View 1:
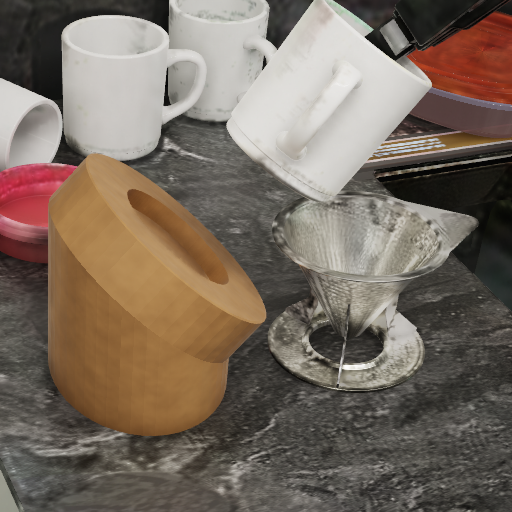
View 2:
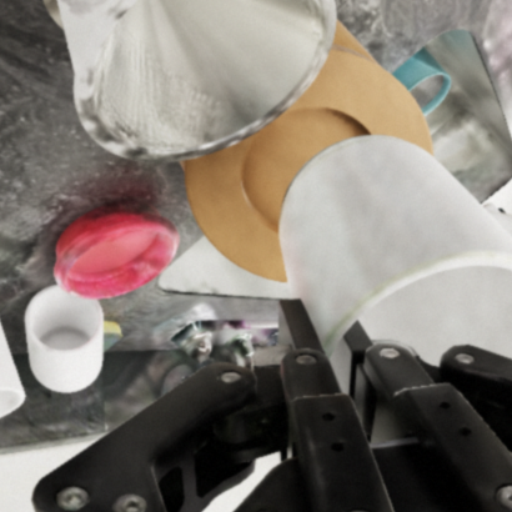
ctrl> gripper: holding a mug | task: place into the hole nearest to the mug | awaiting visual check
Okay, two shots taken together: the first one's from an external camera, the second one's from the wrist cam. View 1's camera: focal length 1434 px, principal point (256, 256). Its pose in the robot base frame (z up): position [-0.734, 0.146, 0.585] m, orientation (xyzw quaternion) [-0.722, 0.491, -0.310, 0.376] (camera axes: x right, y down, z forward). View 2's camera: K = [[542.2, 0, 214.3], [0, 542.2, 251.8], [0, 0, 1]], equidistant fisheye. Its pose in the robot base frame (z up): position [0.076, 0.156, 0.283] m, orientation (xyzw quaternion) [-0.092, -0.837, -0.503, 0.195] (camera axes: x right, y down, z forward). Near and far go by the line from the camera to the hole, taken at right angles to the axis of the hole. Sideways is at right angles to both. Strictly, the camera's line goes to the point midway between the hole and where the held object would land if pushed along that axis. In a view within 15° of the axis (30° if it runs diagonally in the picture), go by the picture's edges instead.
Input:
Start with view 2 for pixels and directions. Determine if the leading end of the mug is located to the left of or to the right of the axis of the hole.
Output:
Right
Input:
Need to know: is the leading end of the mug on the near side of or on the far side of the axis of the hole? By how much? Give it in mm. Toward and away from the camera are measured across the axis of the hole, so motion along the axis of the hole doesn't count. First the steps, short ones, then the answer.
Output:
View 2: leading end at (363, 212), hole at (313, 176)
View 1: leading end at (276, 163), hole at (178, 236)
Let g be the gap along the axis, d the offset away from view 2's camera, and s the offset to the right in view 2
s ≈ 15.0 mm
In view 2 it looks 21.7 mm out along the axis: 0.4 g + 0.91 d - 0.06 s = 21.7
In view 1 it looks 68.0 mm out along the axis: 0.97 g - 0.08 d - 0.22 s = 68.0
Solving: g = 72.9 mm, d = -7.2 mm
So: Near side, 7.2 mm
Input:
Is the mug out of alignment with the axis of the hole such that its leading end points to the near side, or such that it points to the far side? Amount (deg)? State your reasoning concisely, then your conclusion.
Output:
Leading end at (363, 212)
50 mm back along its center line: (400, 285)
If it were straight, that would be at (395, 275)
The difference has a component of 11.2 px to the far side
At about 2.28 px/mm, that's 11.2 / 2.28 = 4.9 mm
Its back end leans asin(4.9 / 50) = 6° that way, so its leading end points to the near side
So: Near side, 6°
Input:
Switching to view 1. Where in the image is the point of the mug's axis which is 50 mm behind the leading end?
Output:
(330, 94)
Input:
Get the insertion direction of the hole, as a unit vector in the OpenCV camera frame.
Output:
[-0.68, 0.71, 0.21]
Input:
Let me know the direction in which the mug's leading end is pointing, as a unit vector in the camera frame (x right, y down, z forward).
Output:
[-0.61, 0.76, 0.25]
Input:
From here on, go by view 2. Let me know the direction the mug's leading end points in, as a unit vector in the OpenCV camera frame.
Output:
[-0.04, -0.57, 0.82]
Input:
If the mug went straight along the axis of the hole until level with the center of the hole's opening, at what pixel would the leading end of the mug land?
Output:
(332, 153)
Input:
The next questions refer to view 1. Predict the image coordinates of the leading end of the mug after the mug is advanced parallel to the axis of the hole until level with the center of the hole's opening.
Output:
(190, 254)
